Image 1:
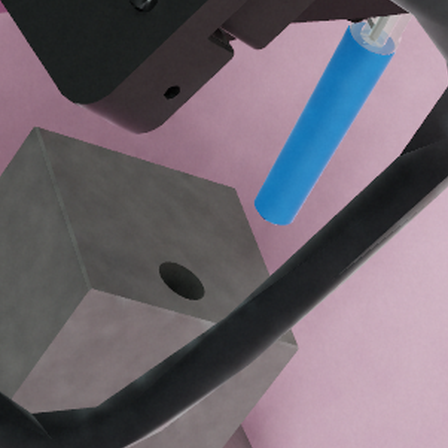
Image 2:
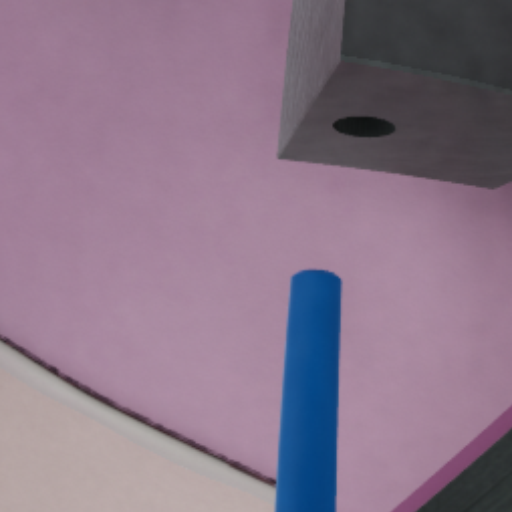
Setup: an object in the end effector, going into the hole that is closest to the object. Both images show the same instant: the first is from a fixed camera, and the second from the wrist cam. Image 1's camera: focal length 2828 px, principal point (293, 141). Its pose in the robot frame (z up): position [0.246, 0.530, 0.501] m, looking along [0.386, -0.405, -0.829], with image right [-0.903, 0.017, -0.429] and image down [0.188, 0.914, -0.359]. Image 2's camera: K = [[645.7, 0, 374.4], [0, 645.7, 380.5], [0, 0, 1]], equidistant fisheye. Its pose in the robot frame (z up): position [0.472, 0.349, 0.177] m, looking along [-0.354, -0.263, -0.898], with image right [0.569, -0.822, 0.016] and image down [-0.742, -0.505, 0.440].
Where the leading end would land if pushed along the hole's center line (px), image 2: (326, 129)
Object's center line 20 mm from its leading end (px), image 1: (320, 129)
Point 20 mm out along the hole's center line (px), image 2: (356, 253)

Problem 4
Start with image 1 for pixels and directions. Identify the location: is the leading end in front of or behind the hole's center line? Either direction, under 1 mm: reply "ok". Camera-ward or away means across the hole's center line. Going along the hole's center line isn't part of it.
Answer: In front
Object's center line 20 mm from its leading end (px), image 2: (309, 407)

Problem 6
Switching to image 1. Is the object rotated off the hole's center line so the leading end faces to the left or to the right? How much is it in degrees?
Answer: 5.7° right

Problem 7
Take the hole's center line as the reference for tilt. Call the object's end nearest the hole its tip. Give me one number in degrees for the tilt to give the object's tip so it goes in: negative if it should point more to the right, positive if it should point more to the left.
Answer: +5.7°
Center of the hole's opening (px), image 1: (181, 280)
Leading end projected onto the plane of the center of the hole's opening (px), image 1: (203, 304)
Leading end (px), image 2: (316, 274)

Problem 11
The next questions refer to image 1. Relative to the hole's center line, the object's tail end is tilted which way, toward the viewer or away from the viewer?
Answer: Toward
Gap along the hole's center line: 23.2 mm
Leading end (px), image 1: (272, 212)
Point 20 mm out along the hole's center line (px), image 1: (239, 202)
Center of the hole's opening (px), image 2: (364, 127)
